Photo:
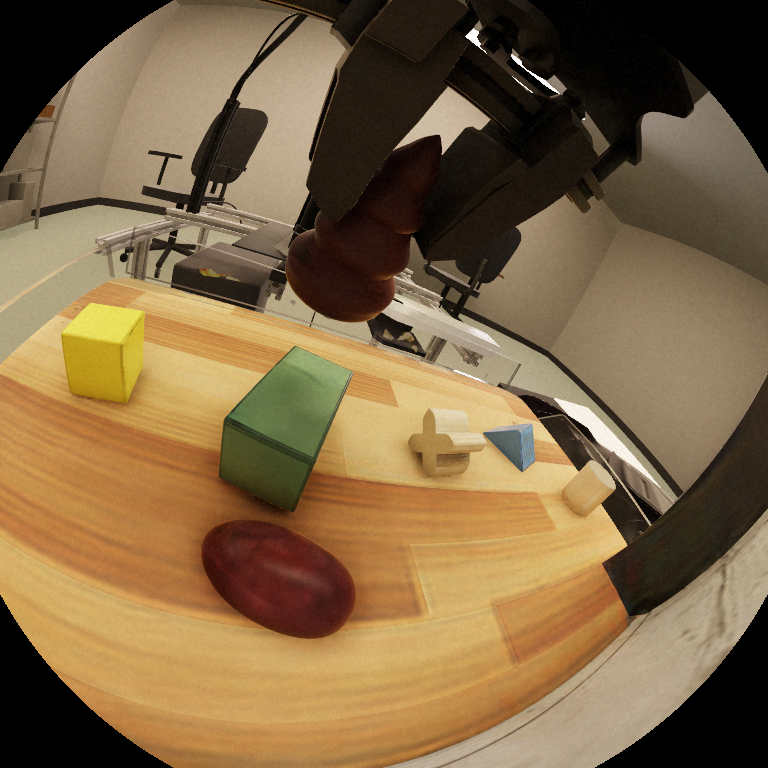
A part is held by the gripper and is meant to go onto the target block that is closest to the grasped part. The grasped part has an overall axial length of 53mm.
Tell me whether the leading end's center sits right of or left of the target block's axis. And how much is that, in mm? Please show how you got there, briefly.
Leading end at (332, 286), target block at (301, 389)
Gap along the axis ≈ 38.8 mm
Pushed straight on, it lands at (295, 388)
Its miss has a component of 6.0 px left
Scale that way ≈ 2.77 px/mm
Offset = 6.0 / 2.77 = 2.2 mm
=> 2.2 mm left
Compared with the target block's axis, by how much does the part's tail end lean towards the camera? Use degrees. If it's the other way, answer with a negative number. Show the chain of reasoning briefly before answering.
If it were straight, the part would be seen about 76° from end-on
It's seen about 53° from end-on
Its tail end leans 76 - 53 = 23° closer to the camera, so its leading end points farther from the camera
=> 23
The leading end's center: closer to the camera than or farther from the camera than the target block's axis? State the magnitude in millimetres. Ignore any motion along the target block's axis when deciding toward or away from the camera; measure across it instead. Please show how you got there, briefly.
Leading end at (332, 286), target block at (301, 389)
Gap along the axis ≈ 38.8 mm
Pushed straight on, it lands at (295, 388)
Its miss has a component of 0.7 px closer to the camera
Scale that way ≈ 1.58 px/mm
Offset = 0.7 / 1.58 = 0.4 mm
=> 0.4 mm closer
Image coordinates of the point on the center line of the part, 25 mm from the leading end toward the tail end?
(374, 221)
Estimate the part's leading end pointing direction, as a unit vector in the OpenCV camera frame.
[-0.52, 0.48, 0.71]
